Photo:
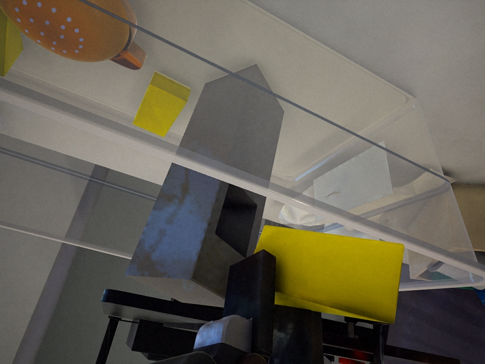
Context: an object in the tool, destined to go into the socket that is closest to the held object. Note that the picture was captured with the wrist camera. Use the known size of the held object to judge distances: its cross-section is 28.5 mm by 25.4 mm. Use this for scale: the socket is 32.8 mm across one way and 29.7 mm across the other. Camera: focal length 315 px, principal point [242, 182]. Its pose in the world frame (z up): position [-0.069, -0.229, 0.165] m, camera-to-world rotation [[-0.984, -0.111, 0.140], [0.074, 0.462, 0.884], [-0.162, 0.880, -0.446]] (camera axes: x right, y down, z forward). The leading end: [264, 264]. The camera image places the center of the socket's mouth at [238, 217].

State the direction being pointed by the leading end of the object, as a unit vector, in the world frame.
[0.90, 0.41, -0.15]
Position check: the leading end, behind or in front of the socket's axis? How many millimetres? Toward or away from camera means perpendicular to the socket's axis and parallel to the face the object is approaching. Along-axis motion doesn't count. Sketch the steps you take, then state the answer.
Leading end at [264, 264], socket at [238, 217]
Gap along the axis ≈ 18.3 mm
Pushed straight in, it lands at [232, 263]
Its miss has a component of 6.7 px toward the viewer
Scale that way ≈ 1.09 px/mm
Offset = 6.7 / 1.09 = 6.1 mm
Answer: 6.1 mm in front
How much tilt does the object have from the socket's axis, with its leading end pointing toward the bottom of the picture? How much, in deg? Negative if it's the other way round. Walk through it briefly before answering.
Leading end at [264, 264]
50 mm back along its center line: [378, 288]
If it were straight, that would be at [378, 267]
The difference has a component of 21.7 px toward the bottom of the picture
At about 2.73 px/mm, that's 21.7 / 2.73 = 7.9 mm
Its rear end leans asin(7.9 / 50) = 9° that way, so its leading end points toward the top of the picture
Answer: -9
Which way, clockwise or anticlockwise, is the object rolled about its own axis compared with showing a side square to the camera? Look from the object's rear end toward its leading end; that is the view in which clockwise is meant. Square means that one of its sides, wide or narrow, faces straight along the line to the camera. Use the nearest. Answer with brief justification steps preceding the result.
Across its leading end, its midline runs from [254, 293] to [274, 237]
Square to the camera, that would run from [258, 295] to [270, 234]
So it's rolled about 19° clockwise
Answer: Clockwise
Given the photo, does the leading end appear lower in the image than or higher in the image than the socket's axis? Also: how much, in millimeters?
22.8 mm lower
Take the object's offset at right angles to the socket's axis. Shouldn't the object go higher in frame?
Yes
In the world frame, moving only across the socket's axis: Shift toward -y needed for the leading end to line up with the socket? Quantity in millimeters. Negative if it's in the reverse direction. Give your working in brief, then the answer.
Move toward the bottom of the picture ≈ -22.8 mm, along [-0.15, 0.30, 0.94]
Move away from the viewer ≈ 6.1 mm, along [-0.43, 0.84, -0.33]
y: -22.8 × 0.3 + 6.1 × 0.84 = -1.7 mm
Answer: 1.7
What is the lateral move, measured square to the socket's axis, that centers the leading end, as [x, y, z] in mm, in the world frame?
[0.8, -1.6, -23.5]
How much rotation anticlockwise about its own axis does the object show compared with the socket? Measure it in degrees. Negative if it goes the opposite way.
-3
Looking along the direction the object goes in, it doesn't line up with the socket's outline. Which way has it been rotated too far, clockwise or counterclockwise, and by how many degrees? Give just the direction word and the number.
clockwise 3
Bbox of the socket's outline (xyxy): [214, 176, 257, 258]
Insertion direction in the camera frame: [-0.84, 0.11, 0.53]
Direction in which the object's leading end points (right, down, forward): [-0.83, -0.04, 0.56]
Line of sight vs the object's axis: 62°
